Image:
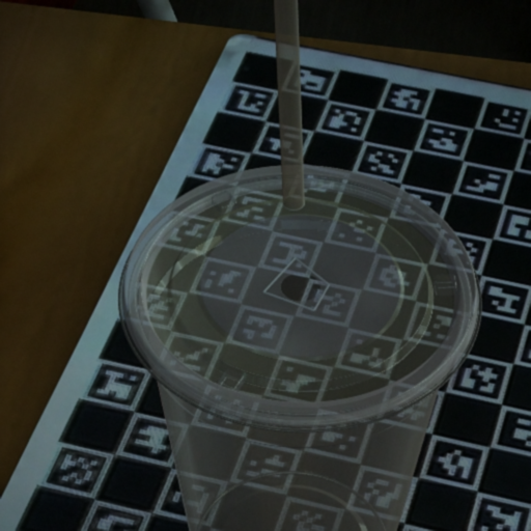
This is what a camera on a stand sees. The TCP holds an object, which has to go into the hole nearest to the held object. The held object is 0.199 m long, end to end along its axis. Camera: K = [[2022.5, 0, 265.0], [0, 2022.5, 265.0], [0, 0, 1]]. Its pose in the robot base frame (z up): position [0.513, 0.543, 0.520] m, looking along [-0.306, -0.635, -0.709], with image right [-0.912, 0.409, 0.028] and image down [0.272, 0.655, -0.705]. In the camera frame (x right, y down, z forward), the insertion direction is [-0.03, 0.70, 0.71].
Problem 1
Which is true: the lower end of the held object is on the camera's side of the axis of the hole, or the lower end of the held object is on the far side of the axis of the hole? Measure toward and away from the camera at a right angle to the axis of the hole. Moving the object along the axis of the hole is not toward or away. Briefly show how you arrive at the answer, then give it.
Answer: Bottom at [293, 202], hole at [295, 283]
Gap along the axis ≈ 31.6 mm
Pushed straight in, it lands at [289, 285]
Its miss has a component of 2.2 px towards the camera
Scale that way ≈ 2.55 px/mm
Offset = 2.2 / 2.55 = 0.9 mm
Answer: camera's side

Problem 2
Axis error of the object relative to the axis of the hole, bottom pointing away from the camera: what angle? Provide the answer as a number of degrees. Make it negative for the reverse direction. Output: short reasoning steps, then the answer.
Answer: Bottom at [293, 202]
50 mm back along its center line: [288, 62]
If it were straight, that would be at [301, 58]
The difference has a component of 4.3 px towards the camera
At about 2.54 px/mm, that's 4.3 / 2.54 = 1.7 mm
Its top leans asin(1.7 / 50) = 2° that way, so its bottom points away from the camera
Answer: 2

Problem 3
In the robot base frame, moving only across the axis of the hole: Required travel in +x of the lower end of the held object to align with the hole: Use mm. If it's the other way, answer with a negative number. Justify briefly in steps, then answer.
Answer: Move right ≈ 1.8 mm, along [-0.89, 0.45, 0.00]
Move away from the camera ≈ 0.9 mm, along [-0.45, -0.89, 0.00]
x: 1.8 × -0.89 + 0.9 × -0.45 = -2.0 mm
Answer: -2.0

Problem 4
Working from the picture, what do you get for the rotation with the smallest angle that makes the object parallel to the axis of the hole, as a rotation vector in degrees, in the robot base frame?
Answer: [0, -4, 0]

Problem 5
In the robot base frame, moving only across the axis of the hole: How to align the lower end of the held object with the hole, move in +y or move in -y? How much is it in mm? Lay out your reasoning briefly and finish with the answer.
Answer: Move right ≈ 1.8 mm, along [-0.89, 0.45, 0.00]
Move away from the camera ≈ 0.9 mm, along [-0.45, -0.89, 0.00]
y: 1.8 × 0.45 + 0.9 × -0.89 = 0.0 mm
Answer: 0.0 mm

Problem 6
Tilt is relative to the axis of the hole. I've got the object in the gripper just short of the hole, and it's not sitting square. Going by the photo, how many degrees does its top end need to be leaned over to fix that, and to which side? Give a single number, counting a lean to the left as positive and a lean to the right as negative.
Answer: -4°

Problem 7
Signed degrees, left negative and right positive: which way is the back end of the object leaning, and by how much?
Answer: -4°

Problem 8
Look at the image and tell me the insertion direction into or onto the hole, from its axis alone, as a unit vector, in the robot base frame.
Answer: [0.00, 0.00, -1.00]

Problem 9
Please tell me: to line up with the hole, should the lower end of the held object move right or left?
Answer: right

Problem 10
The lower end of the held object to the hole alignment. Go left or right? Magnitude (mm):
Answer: right, 1.8 mm

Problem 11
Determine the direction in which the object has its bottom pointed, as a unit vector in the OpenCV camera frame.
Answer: [0.04, 0.68, 0.73]

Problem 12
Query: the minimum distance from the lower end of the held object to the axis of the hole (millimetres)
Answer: 2.0 mm
